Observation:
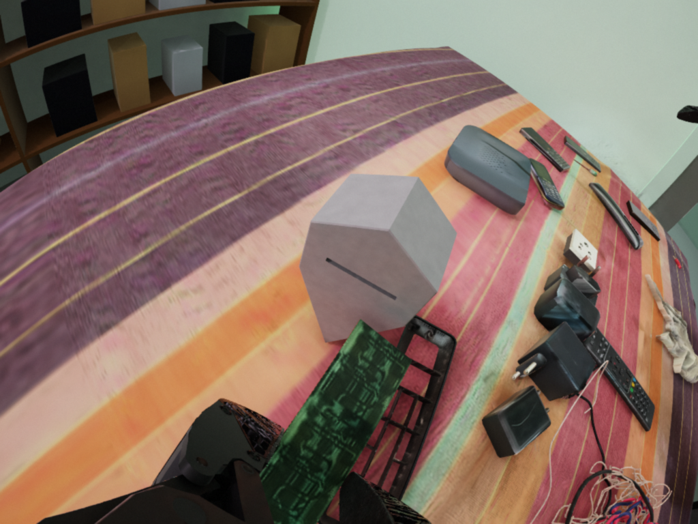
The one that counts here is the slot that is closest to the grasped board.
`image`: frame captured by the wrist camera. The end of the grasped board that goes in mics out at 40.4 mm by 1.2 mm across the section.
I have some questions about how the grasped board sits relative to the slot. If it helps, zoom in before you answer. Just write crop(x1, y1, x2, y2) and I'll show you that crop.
crop(230, 144, 610, 524)
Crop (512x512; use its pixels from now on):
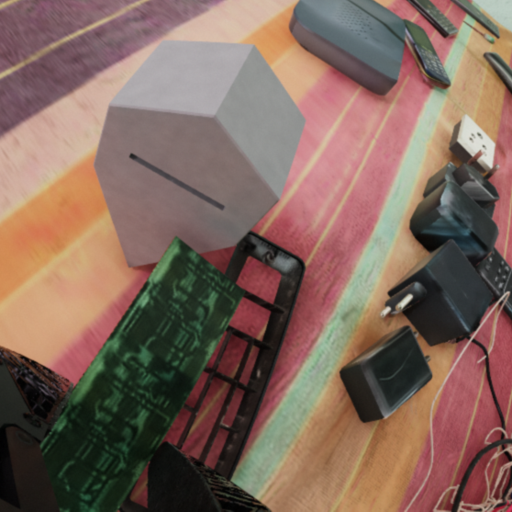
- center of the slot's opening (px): [177, 182]
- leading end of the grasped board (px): [211, 264]
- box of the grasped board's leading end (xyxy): [174, 235, 246, 291]
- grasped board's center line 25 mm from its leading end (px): [183, 312]
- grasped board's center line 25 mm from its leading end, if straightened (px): [188, 314]
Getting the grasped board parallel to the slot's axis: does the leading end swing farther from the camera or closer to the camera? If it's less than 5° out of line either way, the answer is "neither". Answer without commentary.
neither
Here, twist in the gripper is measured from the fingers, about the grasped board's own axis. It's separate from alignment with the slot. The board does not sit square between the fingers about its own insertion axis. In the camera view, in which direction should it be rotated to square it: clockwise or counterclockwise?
Counterclockwise
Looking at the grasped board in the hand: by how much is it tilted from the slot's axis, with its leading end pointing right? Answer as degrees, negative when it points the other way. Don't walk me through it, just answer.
4
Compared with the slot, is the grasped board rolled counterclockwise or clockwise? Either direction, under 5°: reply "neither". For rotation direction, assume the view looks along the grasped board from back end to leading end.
clockwise
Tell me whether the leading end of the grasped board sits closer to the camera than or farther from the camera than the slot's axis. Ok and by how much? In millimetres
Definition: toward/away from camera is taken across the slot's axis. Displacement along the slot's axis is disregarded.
28.4 mm farther
